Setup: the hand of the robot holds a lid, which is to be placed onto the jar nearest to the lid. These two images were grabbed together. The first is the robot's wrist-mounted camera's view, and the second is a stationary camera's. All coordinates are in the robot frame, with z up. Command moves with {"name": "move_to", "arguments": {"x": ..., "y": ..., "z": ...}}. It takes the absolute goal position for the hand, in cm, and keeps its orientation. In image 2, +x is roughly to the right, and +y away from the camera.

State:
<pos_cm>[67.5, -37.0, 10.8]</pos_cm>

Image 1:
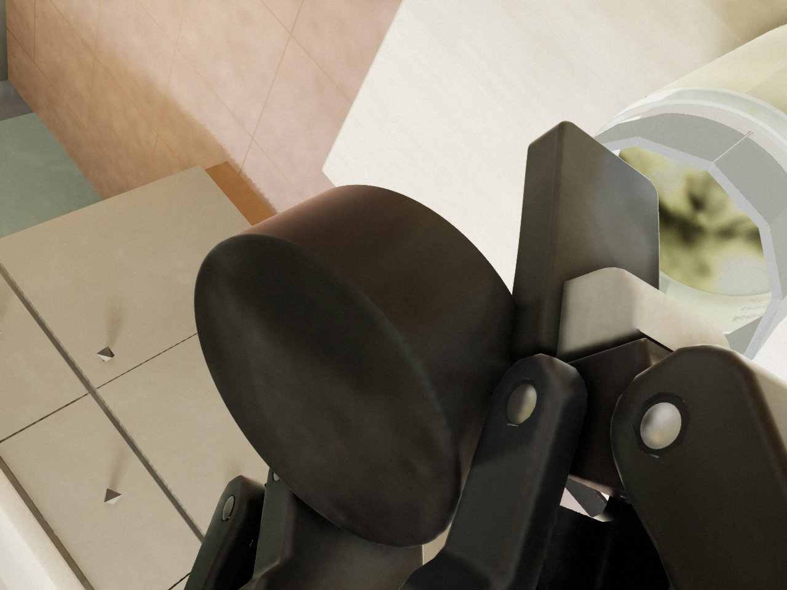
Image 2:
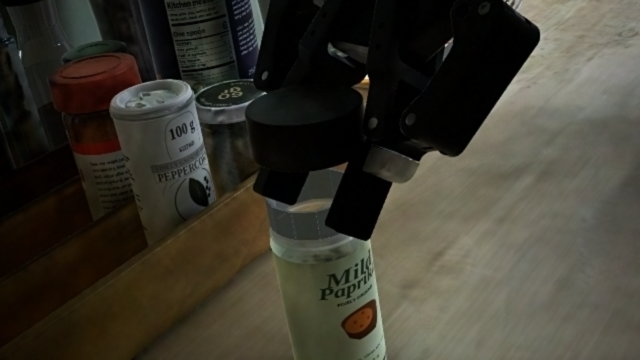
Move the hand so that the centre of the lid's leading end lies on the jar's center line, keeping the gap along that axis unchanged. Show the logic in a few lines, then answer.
Now at [67.5, -37.0, 10.8]
Move by [-0.5, 2.2, 0.0]
x: 67.5 - 0.5 = 67.0
y: -37.0 + 2.2 = -34.8
z: 10.8 + 0.0 = 10.8
Answer: {"name": "move_to", "arguments": {"x": 67.0, "y": -34.8, "z": 10.8}}
